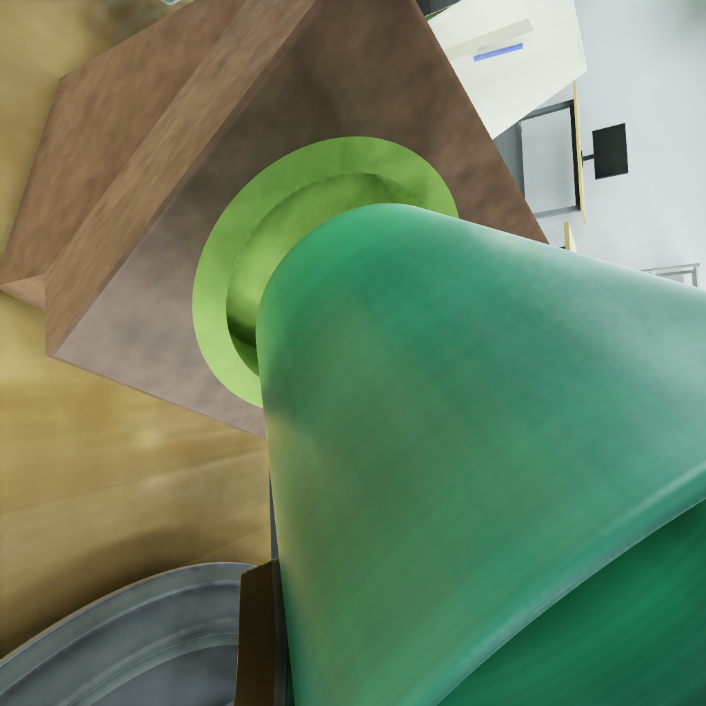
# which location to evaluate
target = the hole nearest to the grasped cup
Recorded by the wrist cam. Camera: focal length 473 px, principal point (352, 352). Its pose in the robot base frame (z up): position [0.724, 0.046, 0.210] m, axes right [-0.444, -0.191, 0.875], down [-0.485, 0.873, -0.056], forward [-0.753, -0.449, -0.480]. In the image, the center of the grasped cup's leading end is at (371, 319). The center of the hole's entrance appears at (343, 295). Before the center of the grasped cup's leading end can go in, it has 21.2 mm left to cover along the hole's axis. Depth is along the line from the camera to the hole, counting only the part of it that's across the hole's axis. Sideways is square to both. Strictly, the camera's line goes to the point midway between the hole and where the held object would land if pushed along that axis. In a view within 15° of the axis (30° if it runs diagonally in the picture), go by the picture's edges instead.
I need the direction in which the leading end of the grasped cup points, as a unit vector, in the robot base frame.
[-0.21, -0.73, -0.65]

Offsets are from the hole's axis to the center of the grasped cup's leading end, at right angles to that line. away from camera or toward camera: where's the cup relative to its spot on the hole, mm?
toward camera, 5.7 mm

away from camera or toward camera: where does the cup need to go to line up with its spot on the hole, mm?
away from camera, 5.7 mm

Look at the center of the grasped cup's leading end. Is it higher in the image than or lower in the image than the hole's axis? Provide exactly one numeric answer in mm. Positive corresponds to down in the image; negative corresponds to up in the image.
-0.4

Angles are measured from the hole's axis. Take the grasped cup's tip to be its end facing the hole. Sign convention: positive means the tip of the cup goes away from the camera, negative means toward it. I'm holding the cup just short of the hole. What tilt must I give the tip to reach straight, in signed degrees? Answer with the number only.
-8

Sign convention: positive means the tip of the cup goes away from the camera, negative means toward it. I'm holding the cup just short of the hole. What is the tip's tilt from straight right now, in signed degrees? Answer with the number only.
8

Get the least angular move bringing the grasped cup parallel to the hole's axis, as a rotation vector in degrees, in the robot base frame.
[5, -6, 5]
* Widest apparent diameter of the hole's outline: 240 px
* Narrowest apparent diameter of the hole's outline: 190 px
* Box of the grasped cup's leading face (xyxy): [256, 202, 472, 413]
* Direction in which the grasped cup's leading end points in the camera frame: [-0.34, -0.50, 0.80]
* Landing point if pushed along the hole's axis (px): (332, 283)
